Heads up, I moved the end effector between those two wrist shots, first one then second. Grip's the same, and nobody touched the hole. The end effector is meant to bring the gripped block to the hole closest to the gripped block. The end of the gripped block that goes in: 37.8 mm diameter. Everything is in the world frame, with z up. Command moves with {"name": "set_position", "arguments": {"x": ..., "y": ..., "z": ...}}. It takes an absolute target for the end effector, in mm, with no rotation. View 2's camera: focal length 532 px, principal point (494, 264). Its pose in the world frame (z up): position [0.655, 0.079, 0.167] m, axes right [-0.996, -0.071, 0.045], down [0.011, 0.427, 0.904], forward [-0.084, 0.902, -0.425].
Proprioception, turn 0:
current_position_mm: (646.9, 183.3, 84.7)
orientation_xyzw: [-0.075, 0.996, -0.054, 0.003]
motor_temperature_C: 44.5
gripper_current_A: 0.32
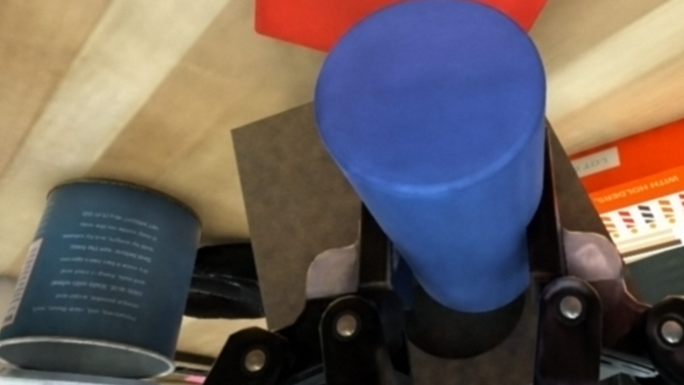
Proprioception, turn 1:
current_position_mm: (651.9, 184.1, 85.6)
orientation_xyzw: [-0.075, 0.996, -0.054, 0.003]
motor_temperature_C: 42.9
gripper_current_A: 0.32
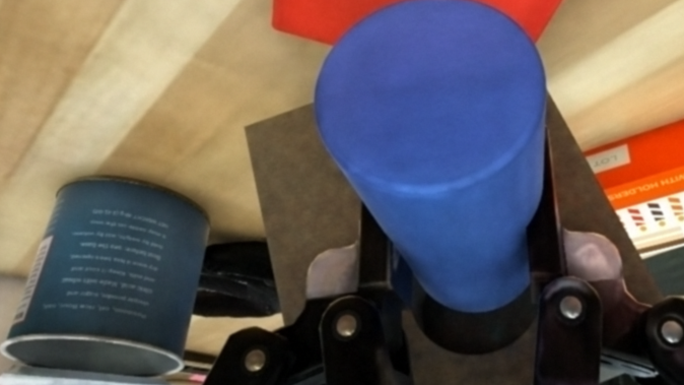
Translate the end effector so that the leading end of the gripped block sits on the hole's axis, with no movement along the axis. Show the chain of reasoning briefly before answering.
Now at (651.9, 184.1, 85.6)
Move by (1.5, 0.3, 9.0)
x: 651.9 + 1.5 = 653.4
y: 184.1 + 0.3 = 184.4
z: 85.6 + 9.0 = 94.6
Answer: {"name": "set_position", "arguments": {"x": 653.4, "y": 184.4, "z": 94.6}}
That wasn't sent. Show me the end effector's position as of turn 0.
(646.9, 183.3, 84.7)
